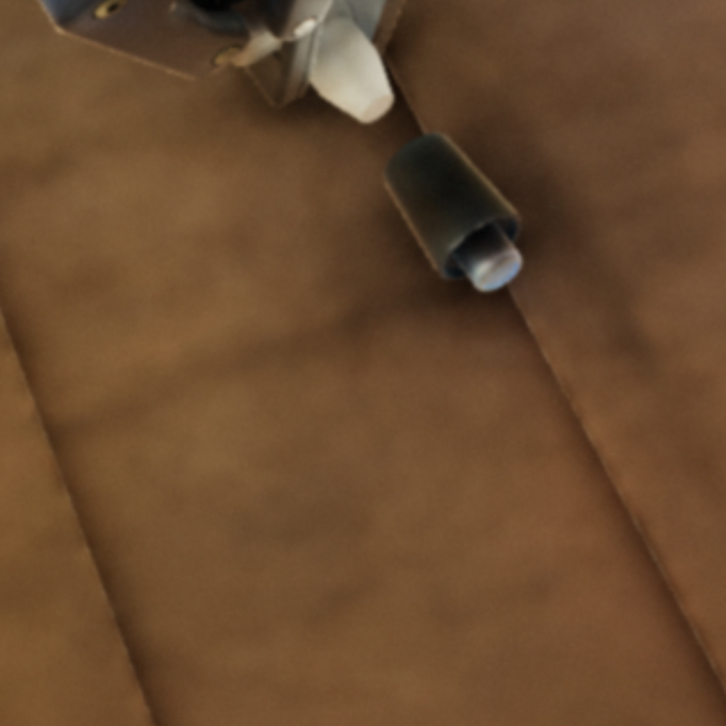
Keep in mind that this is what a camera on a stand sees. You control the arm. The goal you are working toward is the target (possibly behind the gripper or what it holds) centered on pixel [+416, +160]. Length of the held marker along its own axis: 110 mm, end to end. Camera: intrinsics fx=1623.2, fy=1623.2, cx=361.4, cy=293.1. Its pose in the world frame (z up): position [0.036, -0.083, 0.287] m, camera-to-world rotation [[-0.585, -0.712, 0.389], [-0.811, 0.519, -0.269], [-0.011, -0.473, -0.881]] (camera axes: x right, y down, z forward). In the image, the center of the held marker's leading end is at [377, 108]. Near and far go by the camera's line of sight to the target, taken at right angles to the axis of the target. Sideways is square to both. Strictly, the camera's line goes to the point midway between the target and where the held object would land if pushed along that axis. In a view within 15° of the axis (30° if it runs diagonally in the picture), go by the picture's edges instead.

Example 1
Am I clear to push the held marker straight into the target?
Not yet. Swing the held marker's rear end 6° to the far side, pivoting on its leading end. Then push it straight in.
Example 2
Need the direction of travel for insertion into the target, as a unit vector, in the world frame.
[-1.00, 0.08, 0.01]
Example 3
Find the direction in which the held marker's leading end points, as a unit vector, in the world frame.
[-1.00, 0.01, -0.08]
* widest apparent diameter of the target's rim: 74 px
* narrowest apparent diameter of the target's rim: 34 px
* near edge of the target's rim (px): [405, 146]
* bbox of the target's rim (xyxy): [384, 134, 447, 186]
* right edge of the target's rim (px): [446, 138]
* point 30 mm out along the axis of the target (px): [338, 55]
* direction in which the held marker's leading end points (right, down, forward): [0.57, 0.76, -0.32]
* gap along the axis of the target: 14 mm
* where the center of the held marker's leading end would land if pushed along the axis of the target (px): [415, 160]
